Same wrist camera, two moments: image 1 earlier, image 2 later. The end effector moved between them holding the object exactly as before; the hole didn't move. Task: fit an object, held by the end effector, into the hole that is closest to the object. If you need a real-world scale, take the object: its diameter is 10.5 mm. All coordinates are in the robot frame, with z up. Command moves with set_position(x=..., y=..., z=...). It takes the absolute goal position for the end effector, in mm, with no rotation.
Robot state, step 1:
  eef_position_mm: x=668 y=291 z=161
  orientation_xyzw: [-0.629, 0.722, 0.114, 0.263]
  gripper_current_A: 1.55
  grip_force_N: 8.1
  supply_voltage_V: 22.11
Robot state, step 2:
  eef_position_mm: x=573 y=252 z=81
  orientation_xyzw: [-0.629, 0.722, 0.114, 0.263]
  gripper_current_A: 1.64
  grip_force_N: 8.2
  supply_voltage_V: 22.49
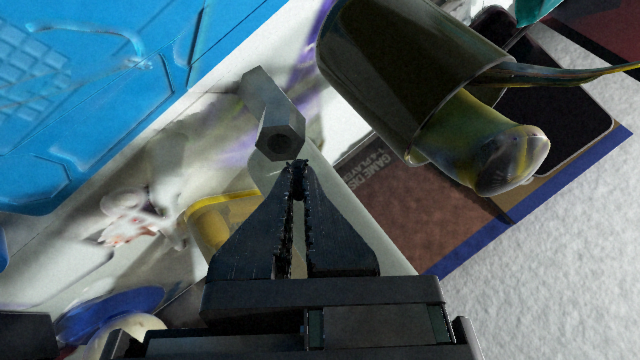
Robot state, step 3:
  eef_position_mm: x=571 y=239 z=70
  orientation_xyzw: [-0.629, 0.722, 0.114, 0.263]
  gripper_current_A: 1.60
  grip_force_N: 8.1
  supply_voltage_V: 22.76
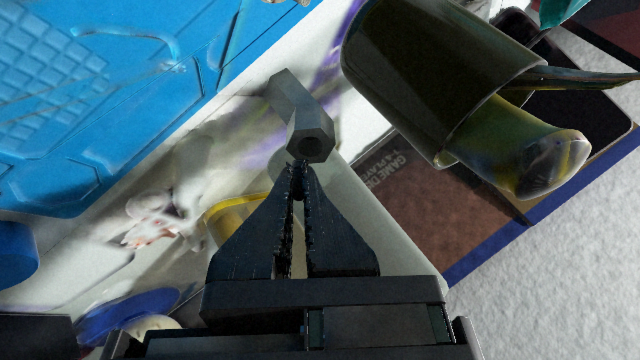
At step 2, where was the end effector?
x=573 y=252 z=81
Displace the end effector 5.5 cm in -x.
set_position(x=516, y=239, z=70)
